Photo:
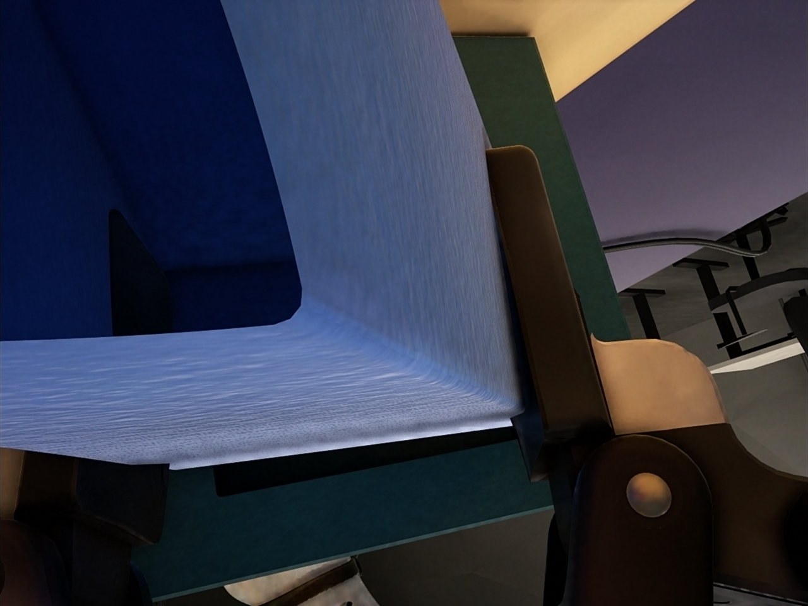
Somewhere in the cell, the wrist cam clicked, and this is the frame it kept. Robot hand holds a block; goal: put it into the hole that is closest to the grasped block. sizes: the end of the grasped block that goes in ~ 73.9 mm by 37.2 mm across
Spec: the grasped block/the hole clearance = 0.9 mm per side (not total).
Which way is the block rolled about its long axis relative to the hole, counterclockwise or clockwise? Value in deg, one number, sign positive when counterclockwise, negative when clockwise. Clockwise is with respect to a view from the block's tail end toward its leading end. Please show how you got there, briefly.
Across its leading end, its midline runs from [352, 257] to [375, 444]
Matched to the hole, that would run from [347, 257] to [380, 443]
So it's rolled about 3° clockwise
So: -3
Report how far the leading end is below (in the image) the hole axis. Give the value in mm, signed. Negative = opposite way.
-0.7
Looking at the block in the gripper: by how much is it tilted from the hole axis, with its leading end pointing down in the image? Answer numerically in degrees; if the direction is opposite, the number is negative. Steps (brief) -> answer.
Leading end at [363, 348]
50 mm back along its center line: [419, 278]
If it were straight, that would be at [446, 237]
The difference has a component of 41.9 px down in the image
At about 7.02 px/mm, that's 41.9 / 7.02 = 6.0 mm
Its tail end leans asin(6.0 / 50) = 7° that way, so its leading end points up in the image
So: -7
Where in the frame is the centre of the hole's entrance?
[391, 365]
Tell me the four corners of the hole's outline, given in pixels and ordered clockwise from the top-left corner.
[190, 298], [528, 262], [576, 428], [217, 498]
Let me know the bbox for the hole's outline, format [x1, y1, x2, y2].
[190, 262, 576, 498]
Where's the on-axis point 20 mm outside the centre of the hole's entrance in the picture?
[419, 336]
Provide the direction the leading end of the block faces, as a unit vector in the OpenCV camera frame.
[-0.20, 0.24, 0.95]
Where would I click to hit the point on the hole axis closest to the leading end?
[402, 354]
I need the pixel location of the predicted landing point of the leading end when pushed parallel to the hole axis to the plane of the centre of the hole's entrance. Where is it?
[354, 359]
